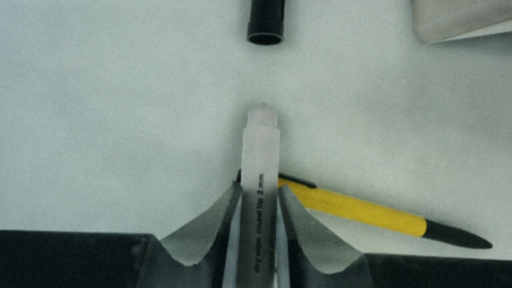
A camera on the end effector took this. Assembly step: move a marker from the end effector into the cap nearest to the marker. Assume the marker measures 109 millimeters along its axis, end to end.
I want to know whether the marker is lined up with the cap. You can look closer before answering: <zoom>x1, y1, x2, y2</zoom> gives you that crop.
<zoom>190, 0, 400, 210</zoom>
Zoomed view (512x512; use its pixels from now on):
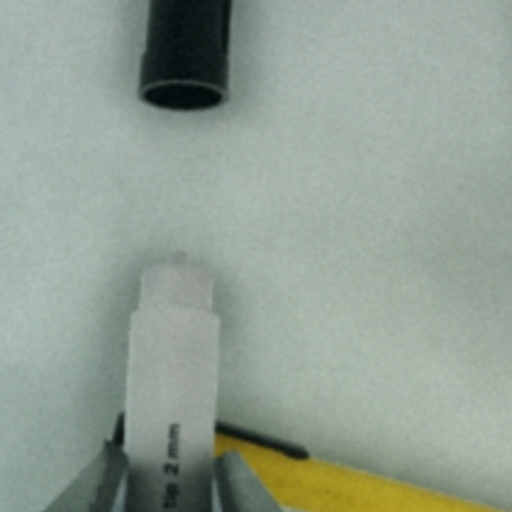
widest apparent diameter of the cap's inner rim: 79 px
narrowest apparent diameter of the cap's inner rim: 26 px
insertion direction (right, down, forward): [0.04, -1.00, 0.03]
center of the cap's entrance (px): [183, 96]
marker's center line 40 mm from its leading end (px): [169, 469]
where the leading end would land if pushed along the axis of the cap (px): [185, 105]
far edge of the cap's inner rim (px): [182, 109]
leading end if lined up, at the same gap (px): [177, 246]
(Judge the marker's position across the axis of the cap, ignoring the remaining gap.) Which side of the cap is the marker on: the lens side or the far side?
the far side
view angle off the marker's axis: 68°
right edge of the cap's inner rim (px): [222, 98]
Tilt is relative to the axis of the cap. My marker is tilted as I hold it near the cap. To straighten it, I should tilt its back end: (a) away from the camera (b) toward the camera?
a
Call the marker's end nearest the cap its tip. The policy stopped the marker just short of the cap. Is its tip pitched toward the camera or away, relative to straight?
Its tip is pitched away from the camera.
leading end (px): [179, 250]
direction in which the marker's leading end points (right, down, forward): [0.05, -0.97, 0.25]
